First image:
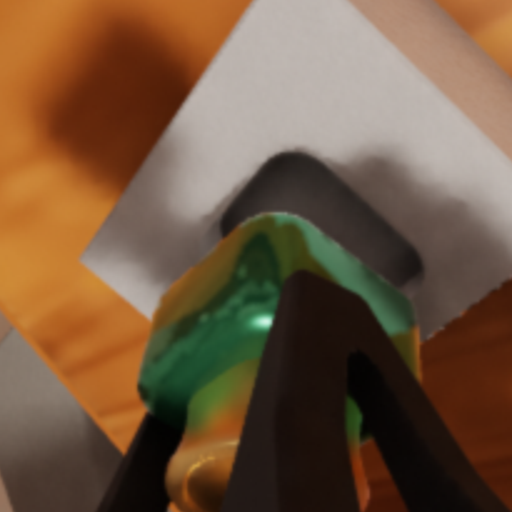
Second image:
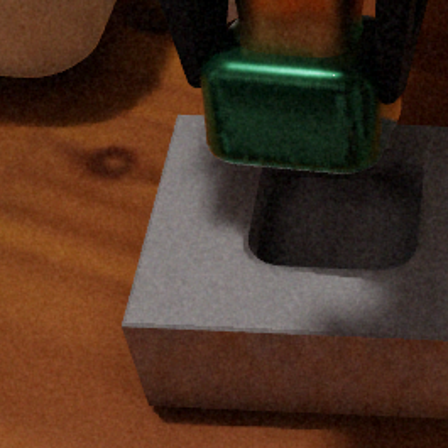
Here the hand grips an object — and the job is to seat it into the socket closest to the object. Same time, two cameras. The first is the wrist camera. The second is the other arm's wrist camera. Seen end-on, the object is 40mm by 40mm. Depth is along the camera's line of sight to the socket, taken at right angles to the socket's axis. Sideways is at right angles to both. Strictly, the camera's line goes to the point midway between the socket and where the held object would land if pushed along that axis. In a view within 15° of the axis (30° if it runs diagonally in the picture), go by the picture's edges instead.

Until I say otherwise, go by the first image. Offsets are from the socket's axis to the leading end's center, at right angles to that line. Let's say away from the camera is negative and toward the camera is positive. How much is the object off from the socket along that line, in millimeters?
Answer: +5.5 mm

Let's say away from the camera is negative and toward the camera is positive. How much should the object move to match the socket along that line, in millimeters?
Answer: -5.5 mm

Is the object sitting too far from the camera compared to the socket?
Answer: No

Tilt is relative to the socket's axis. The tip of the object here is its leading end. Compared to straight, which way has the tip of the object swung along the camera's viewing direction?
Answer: Toward the camera

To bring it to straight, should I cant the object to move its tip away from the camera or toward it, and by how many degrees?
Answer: Tip away from the camera, 4°

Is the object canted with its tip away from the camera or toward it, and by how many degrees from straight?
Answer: Tip toward the camera, 4°

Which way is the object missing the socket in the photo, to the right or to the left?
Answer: It's missing it to the right.

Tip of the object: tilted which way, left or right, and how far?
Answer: 18° to the left

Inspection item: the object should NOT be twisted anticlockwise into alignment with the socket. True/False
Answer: False

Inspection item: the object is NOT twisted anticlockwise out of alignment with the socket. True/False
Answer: True

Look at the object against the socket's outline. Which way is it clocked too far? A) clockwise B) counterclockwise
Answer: A
